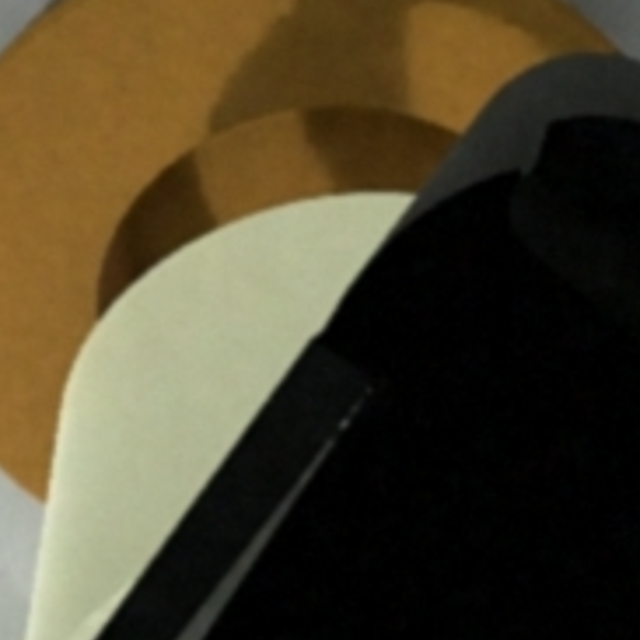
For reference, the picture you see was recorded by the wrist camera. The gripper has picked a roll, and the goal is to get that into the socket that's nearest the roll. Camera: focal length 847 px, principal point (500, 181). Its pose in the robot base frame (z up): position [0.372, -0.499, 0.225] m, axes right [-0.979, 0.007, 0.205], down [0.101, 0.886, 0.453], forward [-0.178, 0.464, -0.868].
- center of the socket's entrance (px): (340, 315)
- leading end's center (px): (347, 408)
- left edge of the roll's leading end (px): (67, 464)
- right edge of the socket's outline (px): (557, 293)
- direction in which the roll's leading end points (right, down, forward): [-0.30, -0.52, 0.80]
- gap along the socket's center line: 26.2 mm
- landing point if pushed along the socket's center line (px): (340, 315)
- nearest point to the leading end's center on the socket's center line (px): (347, 408)
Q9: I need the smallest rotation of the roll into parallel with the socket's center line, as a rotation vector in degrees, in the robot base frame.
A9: [5, 6, 0]
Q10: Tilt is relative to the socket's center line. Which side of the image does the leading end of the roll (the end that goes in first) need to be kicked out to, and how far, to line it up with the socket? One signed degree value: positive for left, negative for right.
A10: -6.0°
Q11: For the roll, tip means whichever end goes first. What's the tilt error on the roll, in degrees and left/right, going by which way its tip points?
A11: 6.0° left
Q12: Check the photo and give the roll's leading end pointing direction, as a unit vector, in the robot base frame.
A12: [0.10, -0.09, -0.99]
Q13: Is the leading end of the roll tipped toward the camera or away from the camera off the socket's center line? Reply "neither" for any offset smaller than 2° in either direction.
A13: toward
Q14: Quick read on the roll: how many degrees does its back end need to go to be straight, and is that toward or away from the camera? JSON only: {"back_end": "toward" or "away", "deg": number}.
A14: {"back_end": "toward", "deg": 4.8}
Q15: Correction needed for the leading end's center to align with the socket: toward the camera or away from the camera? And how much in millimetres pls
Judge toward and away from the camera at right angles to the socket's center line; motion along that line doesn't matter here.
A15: toward, 0.1 mm
